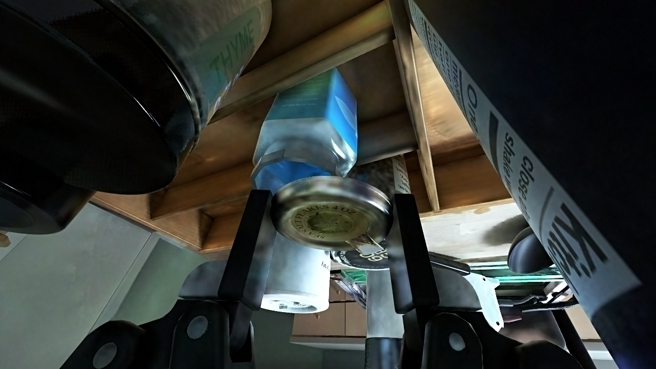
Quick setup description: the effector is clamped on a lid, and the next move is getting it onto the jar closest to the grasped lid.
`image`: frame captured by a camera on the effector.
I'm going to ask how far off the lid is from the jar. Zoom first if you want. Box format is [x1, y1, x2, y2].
[190, 49, 510, 369]
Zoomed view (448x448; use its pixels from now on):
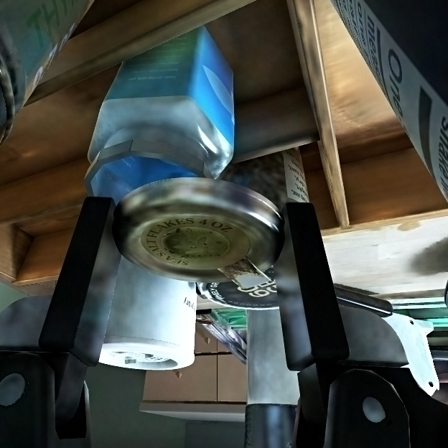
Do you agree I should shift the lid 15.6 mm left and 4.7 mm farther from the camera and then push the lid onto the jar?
Yes. It's already straight, so go ahead.
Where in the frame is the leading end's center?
[198, 231]
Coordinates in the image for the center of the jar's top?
[151, 198]
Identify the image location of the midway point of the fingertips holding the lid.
[198, 212]
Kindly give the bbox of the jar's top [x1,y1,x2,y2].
[84, 151, 216, 232]
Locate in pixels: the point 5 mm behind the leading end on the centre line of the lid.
[197, 246]
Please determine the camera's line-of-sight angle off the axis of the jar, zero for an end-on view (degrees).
53.8°
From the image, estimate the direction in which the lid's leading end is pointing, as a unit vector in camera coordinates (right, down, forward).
[0.07, -0.78, 0.62]
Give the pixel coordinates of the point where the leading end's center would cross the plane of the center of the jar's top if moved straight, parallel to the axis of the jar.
[200, 195]
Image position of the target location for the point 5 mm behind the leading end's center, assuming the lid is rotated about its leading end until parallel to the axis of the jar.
[197, 246]
